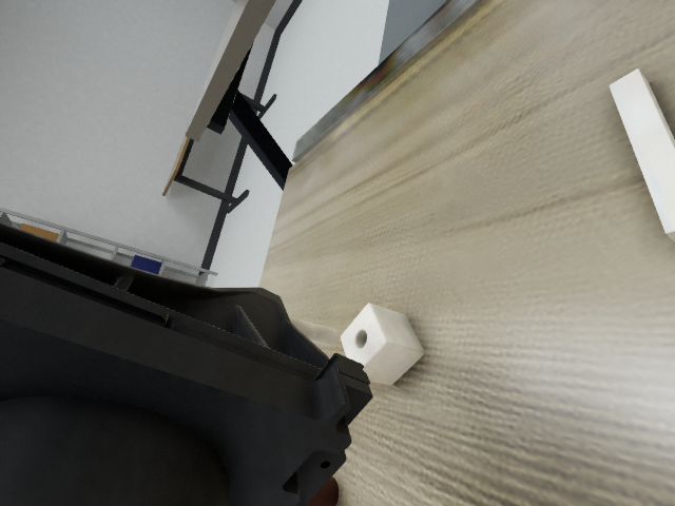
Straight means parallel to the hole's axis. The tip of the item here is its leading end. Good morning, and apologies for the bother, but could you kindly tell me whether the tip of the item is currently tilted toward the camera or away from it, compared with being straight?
Away

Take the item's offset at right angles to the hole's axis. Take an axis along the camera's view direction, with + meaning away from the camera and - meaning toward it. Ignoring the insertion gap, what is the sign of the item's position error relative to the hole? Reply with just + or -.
+

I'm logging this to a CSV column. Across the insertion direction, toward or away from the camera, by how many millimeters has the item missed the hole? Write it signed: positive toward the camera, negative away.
-2.6

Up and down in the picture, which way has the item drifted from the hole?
Down

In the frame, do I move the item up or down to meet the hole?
up

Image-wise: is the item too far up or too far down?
Too far down
